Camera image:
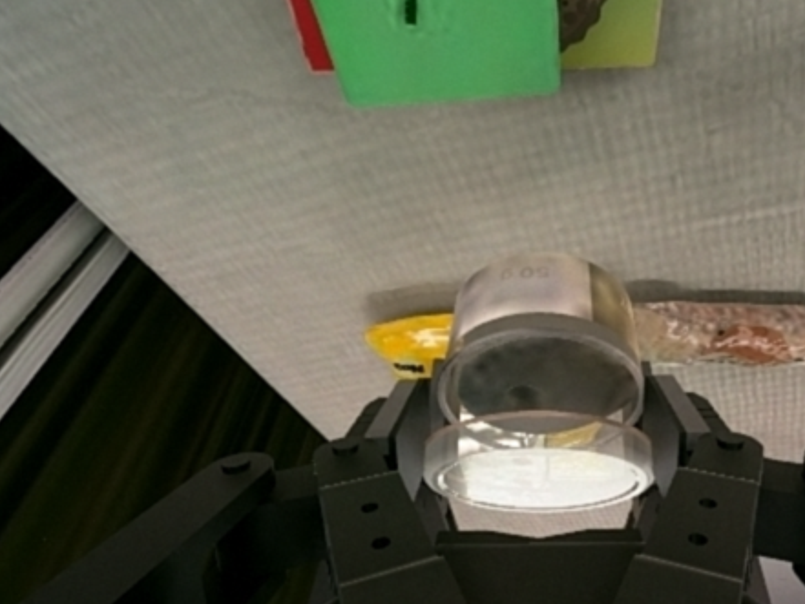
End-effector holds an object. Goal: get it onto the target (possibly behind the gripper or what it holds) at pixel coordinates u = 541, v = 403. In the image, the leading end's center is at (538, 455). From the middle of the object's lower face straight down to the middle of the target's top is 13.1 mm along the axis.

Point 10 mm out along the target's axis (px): (541, 433)
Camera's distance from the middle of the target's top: 16.7 cm
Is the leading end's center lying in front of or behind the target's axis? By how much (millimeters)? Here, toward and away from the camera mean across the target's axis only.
Behind, 6.4 mm
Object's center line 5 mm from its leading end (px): (538, 473)
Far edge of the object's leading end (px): (538, 488)
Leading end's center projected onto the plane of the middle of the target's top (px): (539, 416)
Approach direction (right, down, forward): [0.02, -0.72, 0.70]
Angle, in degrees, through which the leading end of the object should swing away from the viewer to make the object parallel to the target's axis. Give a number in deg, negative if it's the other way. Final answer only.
12
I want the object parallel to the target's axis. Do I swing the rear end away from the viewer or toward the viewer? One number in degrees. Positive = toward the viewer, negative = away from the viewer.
12
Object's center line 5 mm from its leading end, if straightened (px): (538, 472)
